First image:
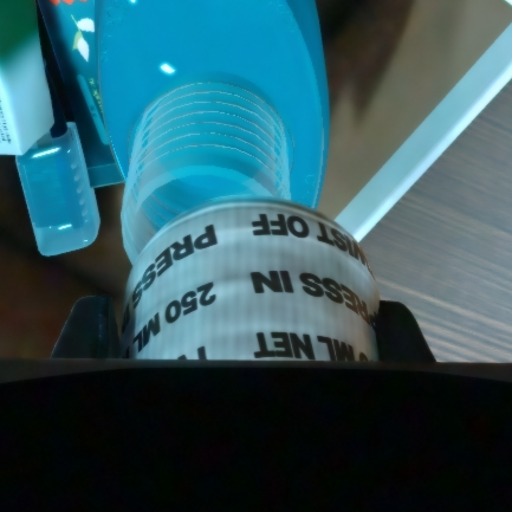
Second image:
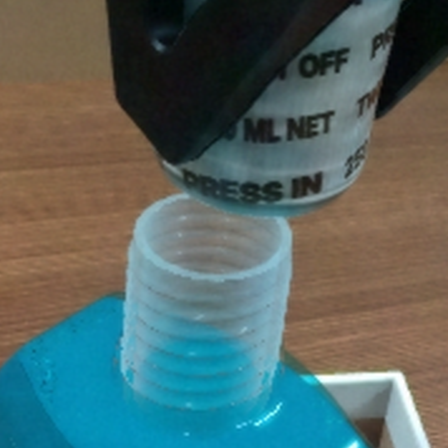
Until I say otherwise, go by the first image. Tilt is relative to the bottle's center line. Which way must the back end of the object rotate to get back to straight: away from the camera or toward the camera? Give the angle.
Toward the camera, 4.7°
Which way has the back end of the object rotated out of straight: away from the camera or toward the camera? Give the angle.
Away from the camera, 4.7°
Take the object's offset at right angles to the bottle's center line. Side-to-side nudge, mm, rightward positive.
-6.5 mm
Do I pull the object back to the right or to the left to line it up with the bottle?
left
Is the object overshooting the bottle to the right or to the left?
right
